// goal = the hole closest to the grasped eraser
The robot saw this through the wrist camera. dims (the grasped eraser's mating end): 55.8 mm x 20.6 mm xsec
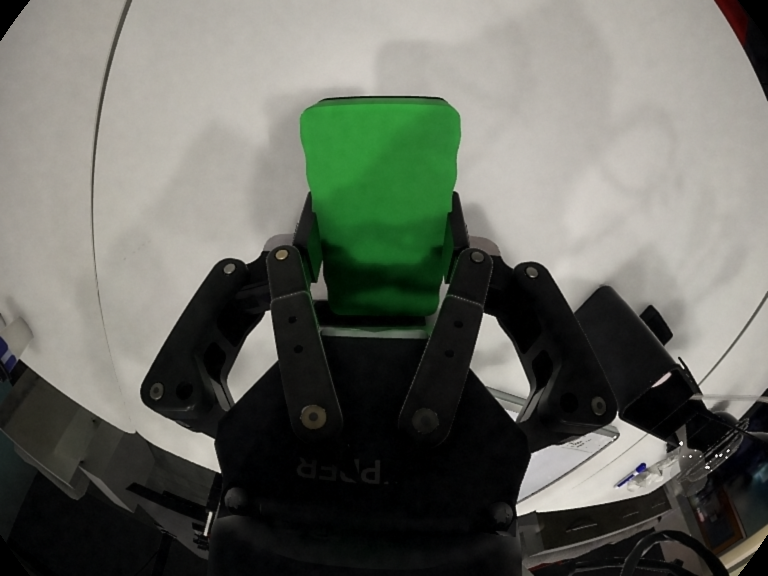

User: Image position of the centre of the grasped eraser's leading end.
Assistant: (384, 303)

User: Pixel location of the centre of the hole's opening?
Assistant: (362, 312)

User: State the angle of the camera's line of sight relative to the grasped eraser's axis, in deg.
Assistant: 45

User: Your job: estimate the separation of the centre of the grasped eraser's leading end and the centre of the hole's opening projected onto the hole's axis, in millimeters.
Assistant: 3.2

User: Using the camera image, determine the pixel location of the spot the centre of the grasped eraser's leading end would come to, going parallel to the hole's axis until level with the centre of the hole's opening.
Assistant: (384, 307)

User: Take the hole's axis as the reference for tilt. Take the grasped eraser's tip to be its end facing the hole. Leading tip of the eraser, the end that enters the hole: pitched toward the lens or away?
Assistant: Away

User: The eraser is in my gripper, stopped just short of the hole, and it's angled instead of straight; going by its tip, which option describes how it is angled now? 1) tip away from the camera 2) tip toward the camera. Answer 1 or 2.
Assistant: 1

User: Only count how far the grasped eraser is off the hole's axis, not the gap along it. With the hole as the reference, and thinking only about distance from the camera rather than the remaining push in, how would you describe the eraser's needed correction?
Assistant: Closer to the camera

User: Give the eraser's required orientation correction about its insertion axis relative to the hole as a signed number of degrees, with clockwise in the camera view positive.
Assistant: -2°

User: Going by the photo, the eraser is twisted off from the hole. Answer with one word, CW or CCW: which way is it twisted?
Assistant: CW

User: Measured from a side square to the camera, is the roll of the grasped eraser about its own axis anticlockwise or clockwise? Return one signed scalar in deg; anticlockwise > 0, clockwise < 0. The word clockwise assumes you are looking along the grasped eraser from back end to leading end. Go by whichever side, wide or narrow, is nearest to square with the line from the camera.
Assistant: -2

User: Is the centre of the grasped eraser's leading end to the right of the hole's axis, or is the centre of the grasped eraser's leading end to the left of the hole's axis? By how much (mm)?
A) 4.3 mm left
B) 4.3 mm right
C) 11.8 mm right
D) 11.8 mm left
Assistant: C

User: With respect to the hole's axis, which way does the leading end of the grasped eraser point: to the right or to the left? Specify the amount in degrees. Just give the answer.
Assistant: 0 degrees
